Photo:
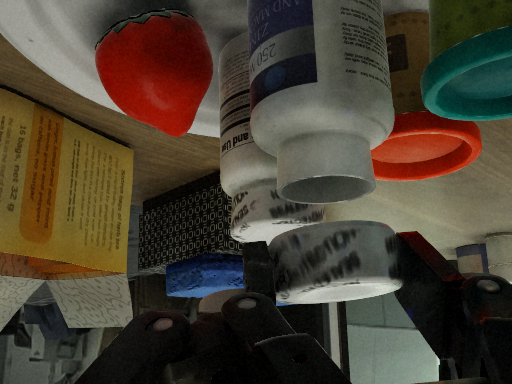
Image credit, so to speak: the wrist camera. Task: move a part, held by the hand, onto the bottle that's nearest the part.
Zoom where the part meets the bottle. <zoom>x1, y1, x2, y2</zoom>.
<zoom>240, 80, 460, 300</zoom>
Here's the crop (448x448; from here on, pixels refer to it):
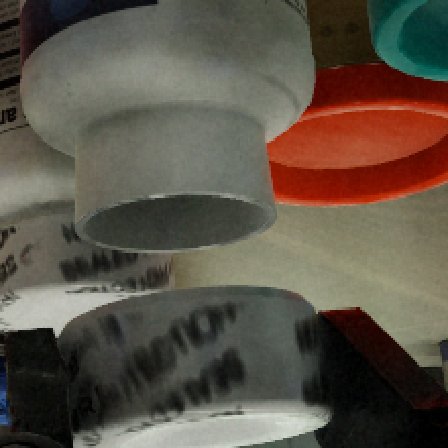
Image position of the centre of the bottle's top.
(174, 225)
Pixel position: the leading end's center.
(183, 318)
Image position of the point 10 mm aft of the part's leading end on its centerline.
(192, 384)
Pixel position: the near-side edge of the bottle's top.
(172, 193)
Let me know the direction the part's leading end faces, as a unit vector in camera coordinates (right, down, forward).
[-0.08, -0.95, 0.31]
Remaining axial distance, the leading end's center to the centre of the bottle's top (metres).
0.0146 m
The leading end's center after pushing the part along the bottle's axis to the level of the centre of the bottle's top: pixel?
(178, 225)
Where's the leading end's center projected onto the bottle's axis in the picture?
(180, 318)
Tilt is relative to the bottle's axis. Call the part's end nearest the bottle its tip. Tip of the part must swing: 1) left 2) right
2
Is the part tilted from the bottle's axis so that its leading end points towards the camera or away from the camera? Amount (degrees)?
0.5° away
